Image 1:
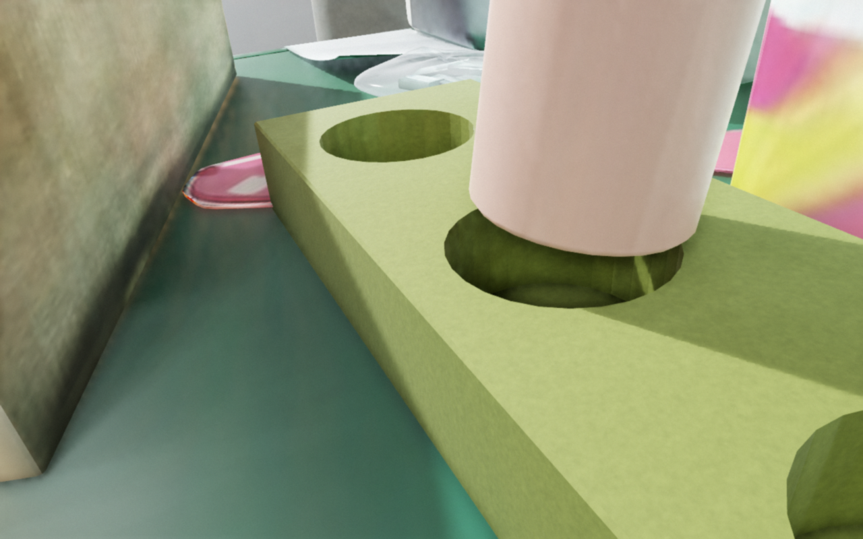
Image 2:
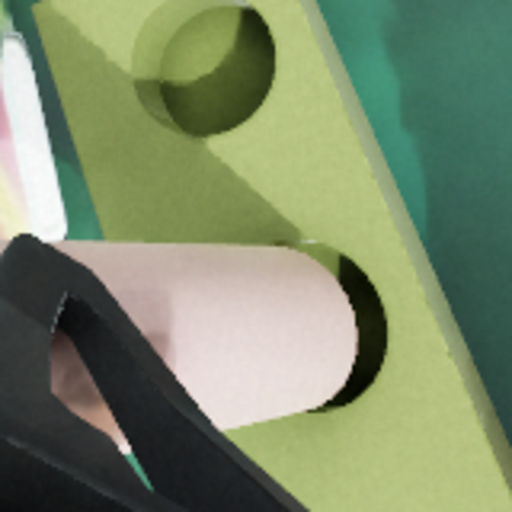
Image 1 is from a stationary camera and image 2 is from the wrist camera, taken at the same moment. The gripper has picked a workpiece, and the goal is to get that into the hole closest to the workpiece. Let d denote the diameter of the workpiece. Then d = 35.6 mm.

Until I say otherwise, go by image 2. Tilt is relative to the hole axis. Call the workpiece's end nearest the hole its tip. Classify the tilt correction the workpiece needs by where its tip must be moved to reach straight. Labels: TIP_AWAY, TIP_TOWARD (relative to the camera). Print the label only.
TIP_AWAY

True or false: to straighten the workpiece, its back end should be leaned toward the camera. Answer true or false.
true

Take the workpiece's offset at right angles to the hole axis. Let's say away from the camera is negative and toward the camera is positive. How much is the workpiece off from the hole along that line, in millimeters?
-3.2 mm

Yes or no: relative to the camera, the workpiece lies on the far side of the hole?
Yes
